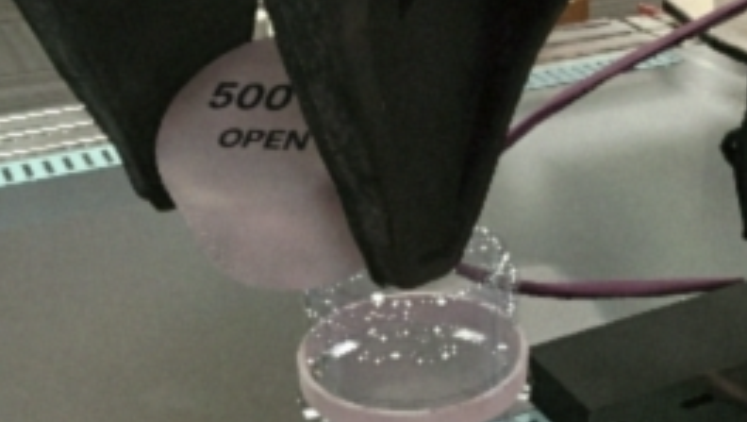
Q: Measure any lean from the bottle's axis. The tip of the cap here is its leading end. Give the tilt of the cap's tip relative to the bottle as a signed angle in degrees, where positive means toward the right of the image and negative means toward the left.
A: +14°
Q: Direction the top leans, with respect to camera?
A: Toward the camera.
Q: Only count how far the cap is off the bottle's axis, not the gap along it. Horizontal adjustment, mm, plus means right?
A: 11.0 mm
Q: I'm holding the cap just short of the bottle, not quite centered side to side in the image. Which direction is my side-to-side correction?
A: Rightward.
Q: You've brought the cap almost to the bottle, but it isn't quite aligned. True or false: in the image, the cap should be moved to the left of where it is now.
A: False
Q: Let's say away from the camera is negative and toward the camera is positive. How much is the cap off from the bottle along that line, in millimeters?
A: -5.7 mm
